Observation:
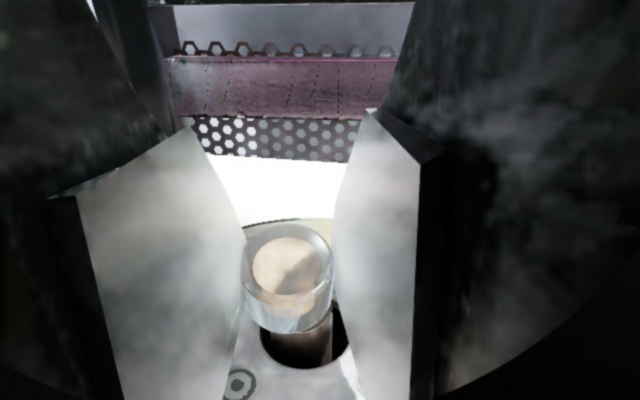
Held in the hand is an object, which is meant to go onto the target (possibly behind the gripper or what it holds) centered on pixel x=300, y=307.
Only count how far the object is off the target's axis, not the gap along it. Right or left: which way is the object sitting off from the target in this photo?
left
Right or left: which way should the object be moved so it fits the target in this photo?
right
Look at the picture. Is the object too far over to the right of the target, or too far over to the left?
left
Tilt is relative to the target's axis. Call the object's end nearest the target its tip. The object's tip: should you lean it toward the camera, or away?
toward
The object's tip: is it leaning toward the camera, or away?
away
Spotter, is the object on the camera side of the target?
No
